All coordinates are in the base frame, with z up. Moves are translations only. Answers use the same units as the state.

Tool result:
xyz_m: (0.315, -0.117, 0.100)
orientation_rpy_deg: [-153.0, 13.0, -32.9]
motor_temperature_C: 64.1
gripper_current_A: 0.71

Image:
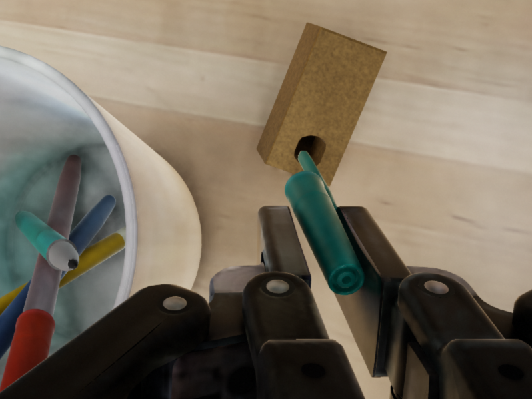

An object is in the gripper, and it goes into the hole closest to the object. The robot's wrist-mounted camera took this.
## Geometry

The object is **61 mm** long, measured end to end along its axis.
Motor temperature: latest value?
64.1 C

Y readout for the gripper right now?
-0.117
